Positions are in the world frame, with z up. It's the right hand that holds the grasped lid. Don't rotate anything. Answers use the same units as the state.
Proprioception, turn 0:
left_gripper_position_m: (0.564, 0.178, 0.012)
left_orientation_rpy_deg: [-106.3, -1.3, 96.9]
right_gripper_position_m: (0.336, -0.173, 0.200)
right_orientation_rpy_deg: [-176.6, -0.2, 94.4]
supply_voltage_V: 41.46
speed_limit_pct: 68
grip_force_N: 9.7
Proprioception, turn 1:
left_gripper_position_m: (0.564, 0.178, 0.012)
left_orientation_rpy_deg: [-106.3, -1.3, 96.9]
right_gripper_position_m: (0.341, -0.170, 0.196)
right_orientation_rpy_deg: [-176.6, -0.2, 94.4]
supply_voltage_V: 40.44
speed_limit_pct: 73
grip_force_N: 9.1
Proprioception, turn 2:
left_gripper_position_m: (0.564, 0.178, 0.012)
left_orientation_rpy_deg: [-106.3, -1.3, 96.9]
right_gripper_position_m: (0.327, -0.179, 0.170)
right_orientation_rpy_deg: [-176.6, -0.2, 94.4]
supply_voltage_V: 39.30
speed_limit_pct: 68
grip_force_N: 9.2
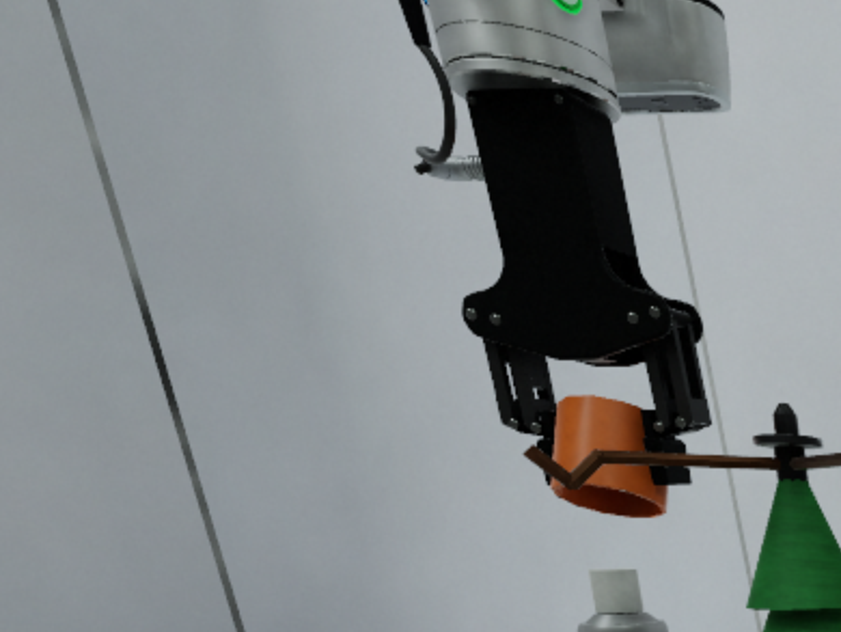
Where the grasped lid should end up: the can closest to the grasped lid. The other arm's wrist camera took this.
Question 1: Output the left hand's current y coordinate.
0.178
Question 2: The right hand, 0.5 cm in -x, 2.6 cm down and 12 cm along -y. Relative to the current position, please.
(-0.005, -0.120, -0.026)
